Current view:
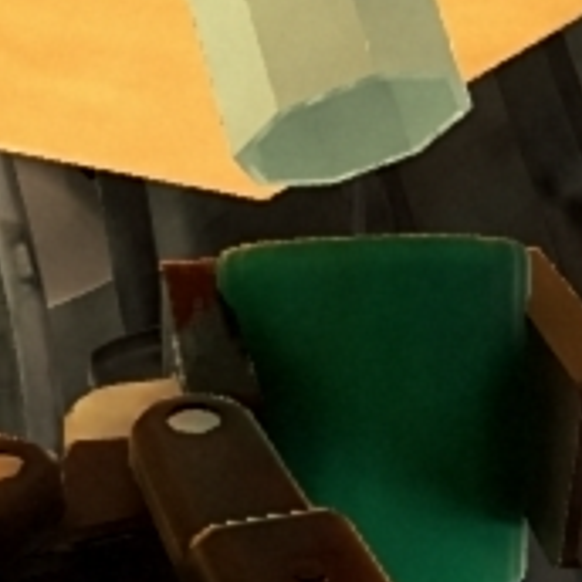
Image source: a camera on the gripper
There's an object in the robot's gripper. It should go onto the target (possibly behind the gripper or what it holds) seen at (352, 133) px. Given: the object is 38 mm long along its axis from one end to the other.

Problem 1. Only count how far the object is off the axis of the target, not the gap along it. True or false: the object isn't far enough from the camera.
True
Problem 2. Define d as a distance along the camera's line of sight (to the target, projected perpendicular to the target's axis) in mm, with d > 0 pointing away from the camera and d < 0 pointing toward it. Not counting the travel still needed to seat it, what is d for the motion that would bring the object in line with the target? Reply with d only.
3.4
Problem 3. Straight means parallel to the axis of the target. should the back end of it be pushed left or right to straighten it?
right
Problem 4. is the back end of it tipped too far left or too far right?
left
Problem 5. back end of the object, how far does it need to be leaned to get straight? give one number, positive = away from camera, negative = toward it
-14°
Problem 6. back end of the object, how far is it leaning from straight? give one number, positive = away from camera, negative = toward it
+14°
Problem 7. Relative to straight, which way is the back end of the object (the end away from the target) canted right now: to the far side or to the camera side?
Far side
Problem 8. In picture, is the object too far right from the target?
No
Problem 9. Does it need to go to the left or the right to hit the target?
right
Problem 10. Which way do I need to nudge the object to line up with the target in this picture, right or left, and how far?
Right, 1.9 mm
